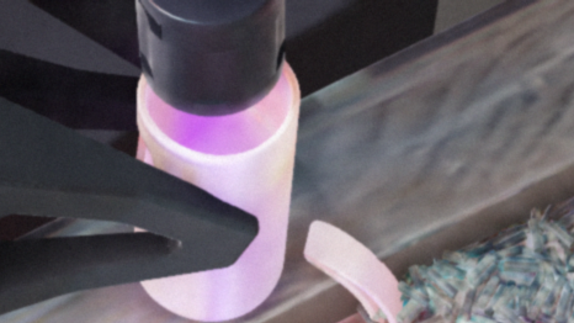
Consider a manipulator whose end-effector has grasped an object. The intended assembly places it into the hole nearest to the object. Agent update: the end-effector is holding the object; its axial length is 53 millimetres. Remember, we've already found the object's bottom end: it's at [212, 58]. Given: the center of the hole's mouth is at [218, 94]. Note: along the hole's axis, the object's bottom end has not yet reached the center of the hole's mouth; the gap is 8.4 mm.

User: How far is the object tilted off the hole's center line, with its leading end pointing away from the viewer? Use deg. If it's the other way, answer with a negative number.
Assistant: 3
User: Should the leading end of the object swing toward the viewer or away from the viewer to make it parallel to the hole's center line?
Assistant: Toward
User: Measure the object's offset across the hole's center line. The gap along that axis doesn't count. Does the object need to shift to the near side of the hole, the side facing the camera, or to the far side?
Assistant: near
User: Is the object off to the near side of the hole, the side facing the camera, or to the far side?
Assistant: far
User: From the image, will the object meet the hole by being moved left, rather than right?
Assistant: No
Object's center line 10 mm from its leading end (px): [211, 28]
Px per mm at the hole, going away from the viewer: 4.2
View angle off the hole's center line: 36°
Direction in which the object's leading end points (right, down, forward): [0.01, 0.50, 0.87]
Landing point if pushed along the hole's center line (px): [211, 84]
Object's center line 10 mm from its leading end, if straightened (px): [214, 26]
